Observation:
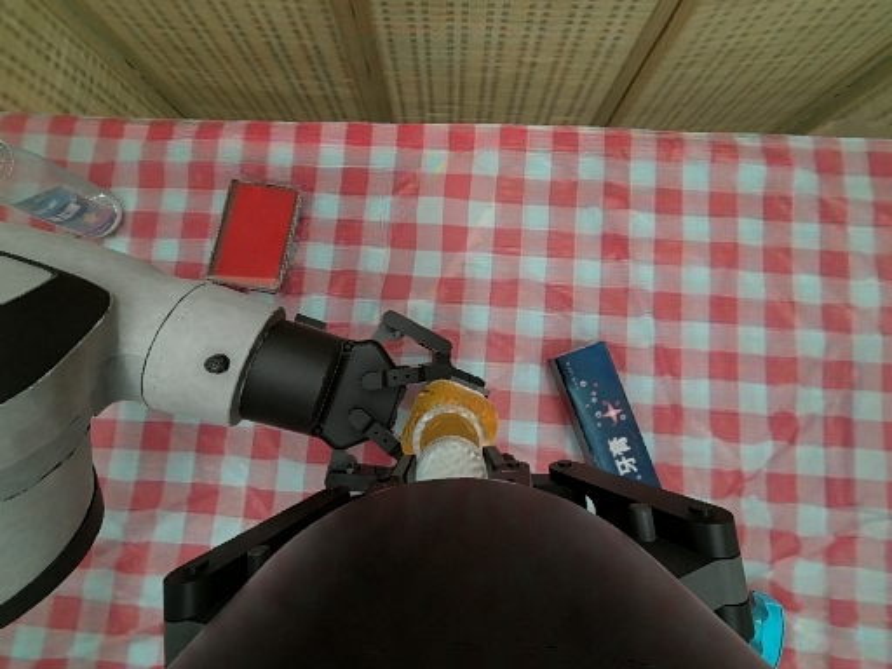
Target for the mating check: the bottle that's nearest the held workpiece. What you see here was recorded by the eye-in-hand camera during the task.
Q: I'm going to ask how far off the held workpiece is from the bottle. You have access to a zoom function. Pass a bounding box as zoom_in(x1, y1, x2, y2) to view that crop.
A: zoom_in(340, 380, 520, 560)
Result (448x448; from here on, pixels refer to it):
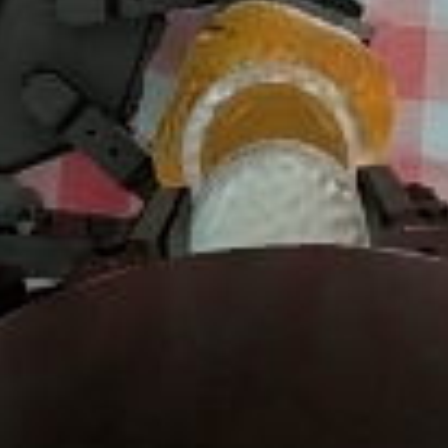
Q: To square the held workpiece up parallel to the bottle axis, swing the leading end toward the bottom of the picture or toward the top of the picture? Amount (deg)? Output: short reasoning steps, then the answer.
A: Leading end at [278, 224]
10 mm back along its center line: [279, 243]
If it were straight, that would be at [278, 238]
The difference has a component of 4.3 px toward the bottom of the picture
At about 5.31 px/mm, that's 4.3 / 5.31 = 0.8 mm
Its rear end leans asin(0.8 / 10) = 5° that way, so its leading end points toward the top of the picture
=> 5 deg down
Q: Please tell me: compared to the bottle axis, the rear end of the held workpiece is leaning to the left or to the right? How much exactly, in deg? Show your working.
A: Leading end at [278, 224]
10 mm back along its center line: [279, 243]
If it were straight, that would be at [278, 238]
The difference has a component of 0.9 px to the right
At about 5.09 px/mm, that's 0.9 / 5.09 = 0.2 mm
Its rear end leans asin(0.2 / 10) = 1° that way, so its leading end points to the left
=> 1 deg right
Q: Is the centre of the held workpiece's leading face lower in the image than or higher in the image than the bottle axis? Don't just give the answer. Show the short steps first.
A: Leading end at [278, 224], bottle at [273, 167]
Gap along the axis ≈ 2.2 mm
Pushed straight on, it lands at [278, 221]
Its miss has a component of 54.2 px toward the bottom of the picture
Scale that way ≈ 4.89 px/mm
Offset = 54.2 / 4.89 = 11.1 mm
=> Lower
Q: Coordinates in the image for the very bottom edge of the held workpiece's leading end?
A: [278, 311]
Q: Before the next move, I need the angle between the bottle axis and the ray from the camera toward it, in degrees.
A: 12
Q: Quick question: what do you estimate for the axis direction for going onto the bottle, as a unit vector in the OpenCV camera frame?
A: [0.02, 0.12, 0.99]
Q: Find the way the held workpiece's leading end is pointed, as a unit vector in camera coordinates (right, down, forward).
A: [0.00, 0.04, 1.00]
